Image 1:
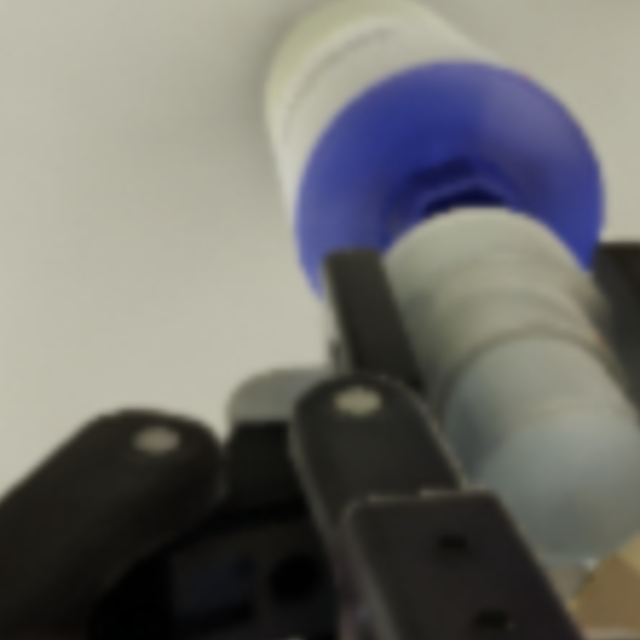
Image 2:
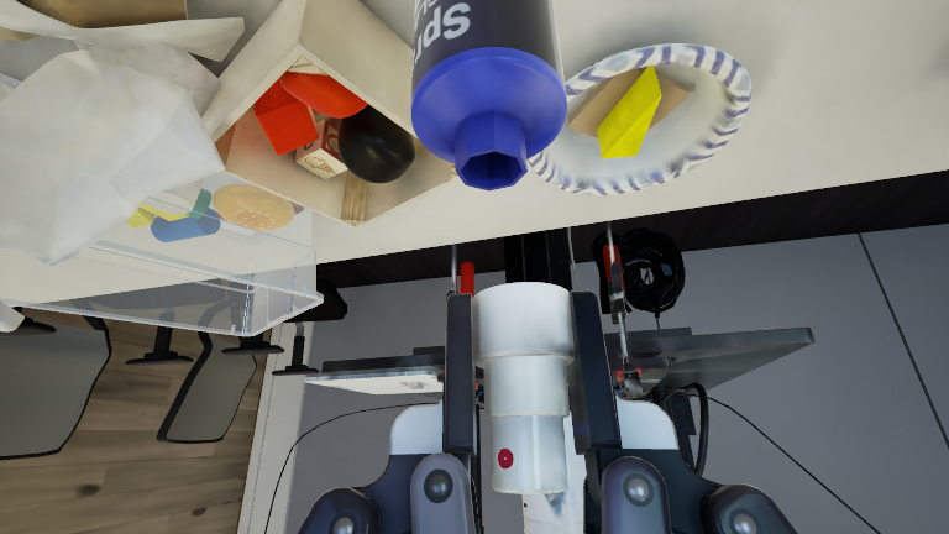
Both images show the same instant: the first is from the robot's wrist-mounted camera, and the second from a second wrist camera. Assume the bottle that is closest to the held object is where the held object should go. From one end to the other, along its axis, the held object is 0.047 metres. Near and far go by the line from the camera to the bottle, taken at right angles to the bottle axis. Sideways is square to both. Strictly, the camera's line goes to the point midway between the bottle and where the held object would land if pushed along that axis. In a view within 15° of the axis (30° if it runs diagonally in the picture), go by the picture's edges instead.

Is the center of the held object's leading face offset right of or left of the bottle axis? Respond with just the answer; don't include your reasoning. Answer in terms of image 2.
right

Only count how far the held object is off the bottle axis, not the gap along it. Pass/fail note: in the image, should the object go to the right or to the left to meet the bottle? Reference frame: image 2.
To the left

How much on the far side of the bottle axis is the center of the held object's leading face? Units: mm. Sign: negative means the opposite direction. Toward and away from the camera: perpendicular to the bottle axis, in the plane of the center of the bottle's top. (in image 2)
3.5
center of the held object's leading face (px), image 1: [472, 315]
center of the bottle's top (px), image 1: [468, 248]
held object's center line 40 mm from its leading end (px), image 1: [546, 451]
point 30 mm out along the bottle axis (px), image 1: [507, 311]
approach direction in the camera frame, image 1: [0.01, -0.35, 0.94]
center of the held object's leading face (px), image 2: [520, 299]
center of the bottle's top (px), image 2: [491, 171]
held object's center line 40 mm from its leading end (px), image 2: [530, 457]
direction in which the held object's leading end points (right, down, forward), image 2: [-0.01, -0.92, 0.40]
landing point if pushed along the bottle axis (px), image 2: [512, 176]
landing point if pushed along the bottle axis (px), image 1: [424, 229]

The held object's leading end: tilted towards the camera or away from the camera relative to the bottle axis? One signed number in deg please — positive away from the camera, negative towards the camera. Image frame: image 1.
-1
